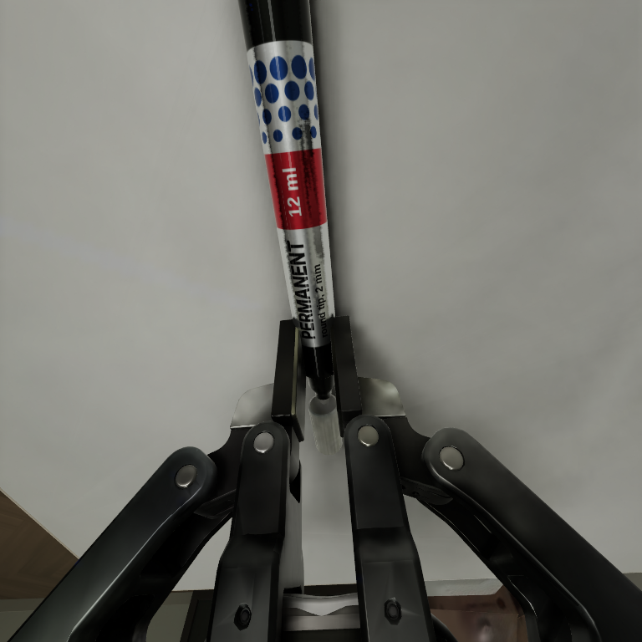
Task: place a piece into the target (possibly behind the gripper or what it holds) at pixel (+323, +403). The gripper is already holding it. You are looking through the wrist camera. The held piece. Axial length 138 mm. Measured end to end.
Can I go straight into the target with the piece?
Yes. It's lined up and straight, so slide it straight in.
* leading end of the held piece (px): (324, 404)
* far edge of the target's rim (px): (321, 394)
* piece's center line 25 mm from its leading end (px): (319, 359)
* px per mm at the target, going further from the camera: 1.7
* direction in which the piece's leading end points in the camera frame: [0.10, 0.85, 0.52]
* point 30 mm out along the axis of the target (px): (314, 349)
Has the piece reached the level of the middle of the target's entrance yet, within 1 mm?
yes
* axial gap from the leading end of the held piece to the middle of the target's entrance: 0 mm
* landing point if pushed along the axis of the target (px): (324, 404)
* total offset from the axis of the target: 1 mm
